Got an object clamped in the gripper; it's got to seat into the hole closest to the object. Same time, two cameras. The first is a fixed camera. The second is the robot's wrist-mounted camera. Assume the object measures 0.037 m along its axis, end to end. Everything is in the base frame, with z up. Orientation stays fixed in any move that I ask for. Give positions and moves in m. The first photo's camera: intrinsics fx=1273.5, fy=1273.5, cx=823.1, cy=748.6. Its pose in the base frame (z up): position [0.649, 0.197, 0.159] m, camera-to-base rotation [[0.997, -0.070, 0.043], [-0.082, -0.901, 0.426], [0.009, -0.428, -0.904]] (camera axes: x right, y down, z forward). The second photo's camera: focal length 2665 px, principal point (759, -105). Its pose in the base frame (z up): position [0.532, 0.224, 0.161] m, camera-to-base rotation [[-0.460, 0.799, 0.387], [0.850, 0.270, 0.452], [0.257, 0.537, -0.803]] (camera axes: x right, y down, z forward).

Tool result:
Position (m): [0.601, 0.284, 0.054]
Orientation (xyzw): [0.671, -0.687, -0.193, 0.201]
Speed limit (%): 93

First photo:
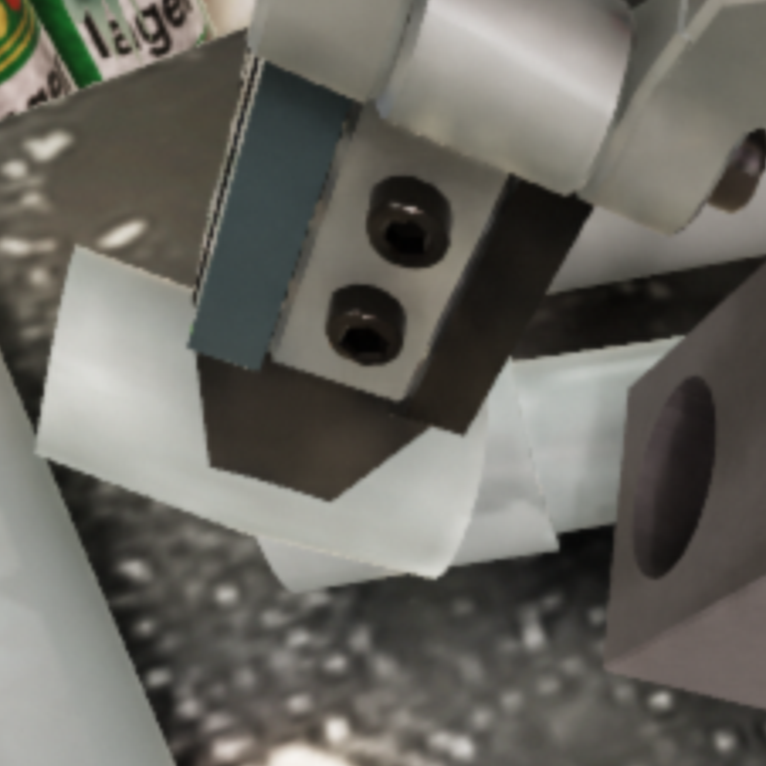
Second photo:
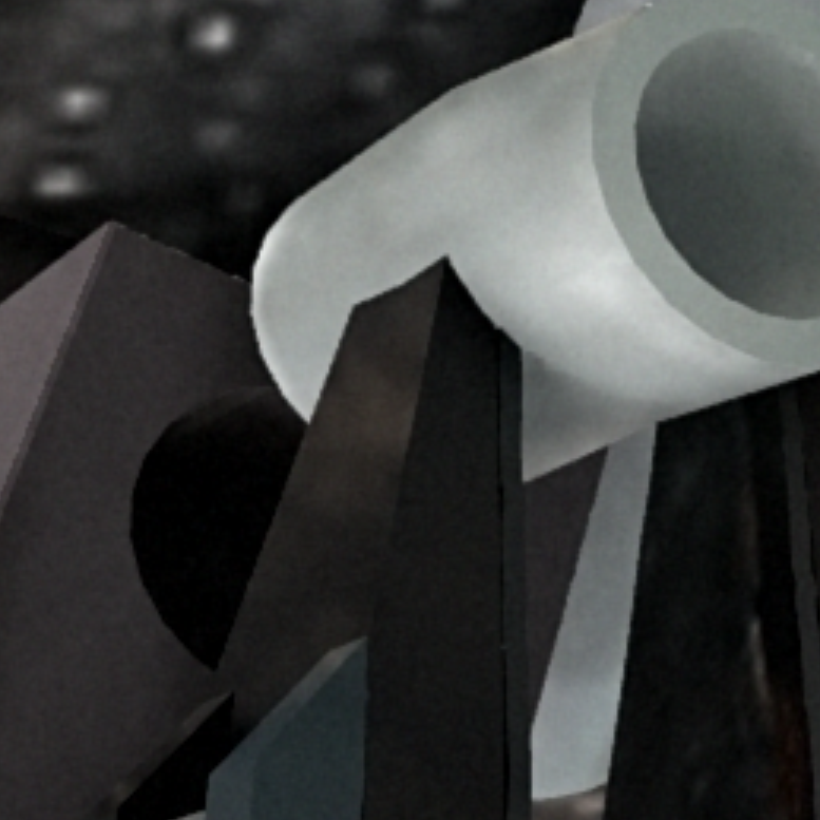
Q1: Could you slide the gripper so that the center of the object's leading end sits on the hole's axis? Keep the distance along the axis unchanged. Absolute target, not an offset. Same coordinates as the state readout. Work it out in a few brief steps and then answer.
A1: Now at [0.601, 0.284, 0.054]
Move by [0.005, 0.003, 0.007]
x: 0.601 + 0.005 = 0.606
y: 0.284 + 0.003 = 0.287
z: 0.054 + 0.007 = 0.061
=> [0.606, 0.287, 0.061]
